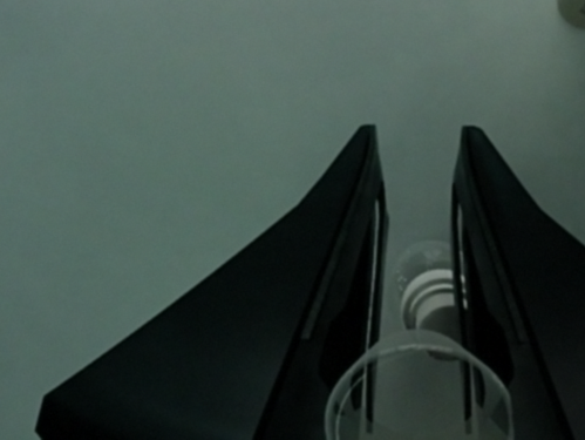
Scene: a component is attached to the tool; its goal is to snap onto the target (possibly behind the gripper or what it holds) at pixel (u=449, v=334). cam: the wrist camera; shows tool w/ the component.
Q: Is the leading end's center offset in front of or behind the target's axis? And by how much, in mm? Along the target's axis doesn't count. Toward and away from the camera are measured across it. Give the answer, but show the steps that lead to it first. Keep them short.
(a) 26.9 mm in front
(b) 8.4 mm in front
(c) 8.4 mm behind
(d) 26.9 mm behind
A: Leading end at [416, 383], target at [449, 334]
Gap along the axis ≈ 6.7 mm
Pushed straight on, it lands at [416, 373]
Its miss has a component of 34.6 px away from the viewer
Scale that way ≈ 4.14 px/mm
Offset = 34.6 / 4.14 = 8.4 mm
Answer: c

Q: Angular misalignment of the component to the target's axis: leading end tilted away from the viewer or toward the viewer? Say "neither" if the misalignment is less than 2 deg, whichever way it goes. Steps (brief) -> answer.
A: If it were straight, the component would be seen about 20° from end-on
It's seen about 9° from end-on
Its rear end leans 20 - 9 = 11° toward the viewer, so its leading end points away from the viewer
Answer: away

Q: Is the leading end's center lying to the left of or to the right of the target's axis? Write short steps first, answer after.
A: Leading end at [416, 383], target at [449, 334]
Gap along the axis ≈ 6.7 mm
Pushed straight on, it lands at [416, 373]
Its miss has a component of 38.9 px to the left
Scale that way ≈ 4.77 px/mm
Offset = 38.9 / 4.77 = 8.2 mm
Answer: left
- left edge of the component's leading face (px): [356, 387]
